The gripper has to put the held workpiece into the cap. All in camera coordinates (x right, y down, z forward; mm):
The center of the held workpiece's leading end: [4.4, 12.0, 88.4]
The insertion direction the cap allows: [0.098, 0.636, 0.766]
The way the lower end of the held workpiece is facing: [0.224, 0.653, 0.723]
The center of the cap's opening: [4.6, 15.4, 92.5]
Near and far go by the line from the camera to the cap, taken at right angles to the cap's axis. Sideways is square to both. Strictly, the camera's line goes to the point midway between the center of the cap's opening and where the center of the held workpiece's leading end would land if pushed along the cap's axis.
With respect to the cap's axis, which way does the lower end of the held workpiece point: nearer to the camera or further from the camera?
Nearer
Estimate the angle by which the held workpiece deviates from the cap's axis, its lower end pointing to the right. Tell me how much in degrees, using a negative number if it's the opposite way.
+7
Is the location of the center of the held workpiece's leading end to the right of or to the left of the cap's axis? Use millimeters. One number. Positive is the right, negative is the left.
+0.2
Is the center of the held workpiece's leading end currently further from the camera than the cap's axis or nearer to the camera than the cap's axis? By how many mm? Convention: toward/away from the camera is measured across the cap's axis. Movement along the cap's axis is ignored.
0.0 mm
